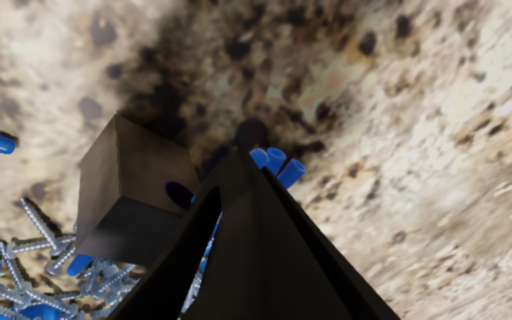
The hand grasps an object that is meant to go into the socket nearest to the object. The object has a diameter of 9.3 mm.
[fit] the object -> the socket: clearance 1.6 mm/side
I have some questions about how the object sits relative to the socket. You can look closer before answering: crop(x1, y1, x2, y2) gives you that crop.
crop(130, 140, 280, 290)
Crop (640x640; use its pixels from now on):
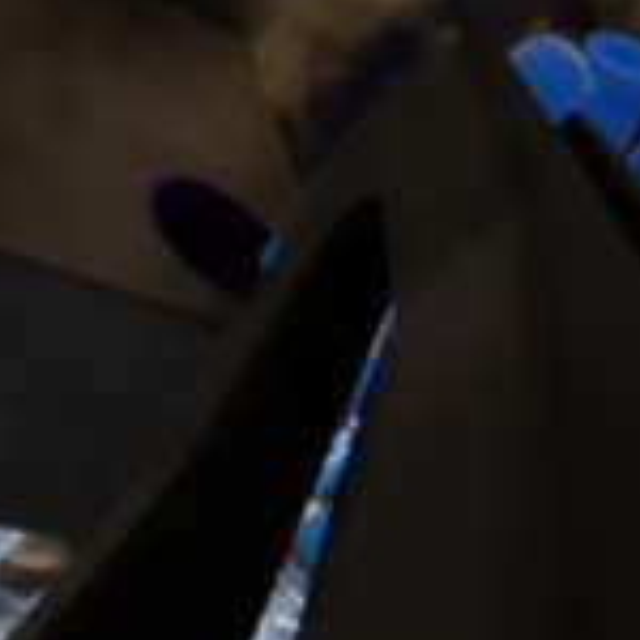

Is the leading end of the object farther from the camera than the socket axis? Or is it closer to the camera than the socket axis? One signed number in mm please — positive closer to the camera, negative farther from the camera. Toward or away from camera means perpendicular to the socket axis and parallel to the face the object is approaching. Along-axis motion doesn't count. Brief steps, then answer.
Leading end at (308, 292), socket at (220, 237)
Gap along the axis ≈ 3.0 mm
Pushed straight in, it lands at (284, 318)
Its miss has a component of 19.4 px closer to the camera
Scale that way ≈ 6.44 px/mm
Offset = 19.4 / 6.44 = 3.0 mm
Answer: 3.0
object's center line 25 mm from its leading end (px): (543, 83)
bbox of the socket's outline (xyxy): [152, 179, 285, 298]
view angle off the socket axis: 61 deg
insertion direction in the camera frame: [-0.66, 0.71, 0.26]
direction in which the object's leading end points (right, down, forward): [-0.71, 0.63, 0.30]
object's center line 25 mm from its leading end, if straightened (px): (523, 58)
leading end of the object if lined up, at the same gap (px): (244, 211)
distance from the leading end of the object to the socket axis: 8.4 mm
